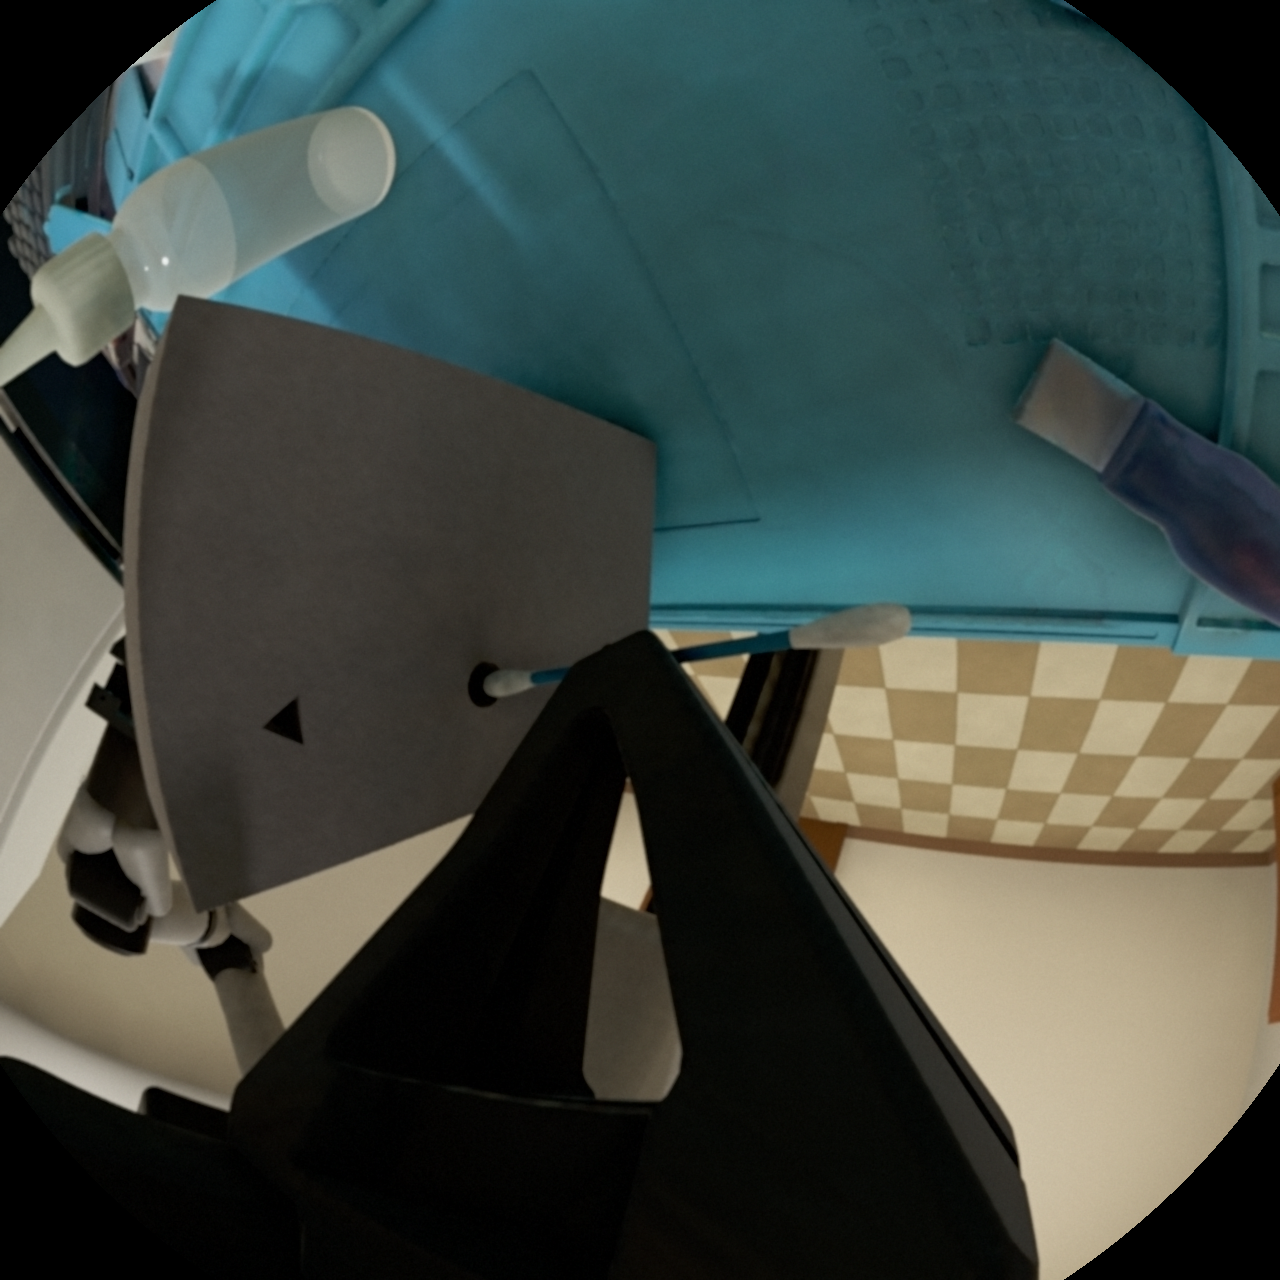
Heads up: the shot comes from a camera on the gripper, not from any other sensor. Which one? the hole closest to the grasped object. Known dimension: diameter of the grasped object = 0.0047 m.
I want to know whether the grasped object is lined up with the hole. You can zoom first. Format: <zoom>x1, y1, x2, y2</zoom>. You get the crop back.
<zoom>410, 600, 610, 800</zoom>
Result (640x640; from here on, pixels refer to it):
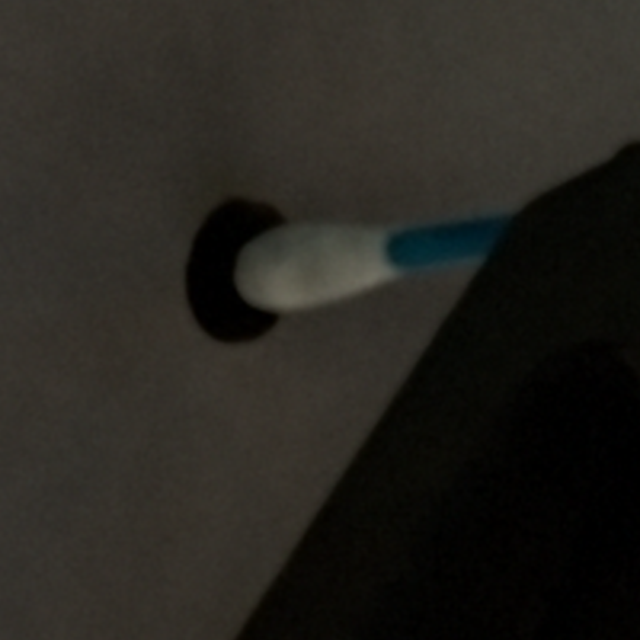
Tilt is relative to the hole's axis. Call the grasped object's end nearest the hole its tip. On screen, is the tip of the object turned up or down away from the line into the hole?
down
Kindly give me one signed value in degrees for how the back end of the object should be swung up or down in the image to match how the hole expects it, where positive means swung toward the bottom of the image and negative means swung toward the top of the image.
+12°
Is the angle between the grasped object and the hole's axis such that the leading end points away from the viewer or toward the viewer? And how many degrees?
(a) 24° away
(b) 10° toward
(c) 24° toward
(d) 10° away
d
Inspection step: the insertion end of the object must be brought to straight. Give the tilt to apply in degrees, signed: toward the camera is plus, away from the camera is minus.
10°
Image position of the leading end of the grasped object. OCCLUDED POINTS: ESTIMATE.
[248, 273]
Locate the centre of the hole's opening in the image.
[243, 272]
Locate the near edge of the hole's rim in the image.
[187, 258]
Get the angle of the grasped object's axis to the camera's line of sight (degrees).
35°
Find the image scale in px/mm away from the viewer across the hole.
12.0
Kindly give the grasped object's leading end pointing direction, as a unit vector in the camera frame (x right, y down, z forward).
[-0.78, 0.15, 0.61]
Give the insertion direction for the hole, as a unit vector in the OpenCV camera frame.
[-0.85, -0.10, 0.52]
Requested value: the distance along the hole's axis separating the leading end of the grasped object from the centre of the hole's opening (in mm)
0 mm
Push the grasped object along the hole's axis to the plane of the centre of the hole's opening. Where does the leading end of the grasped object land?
[245, 272]
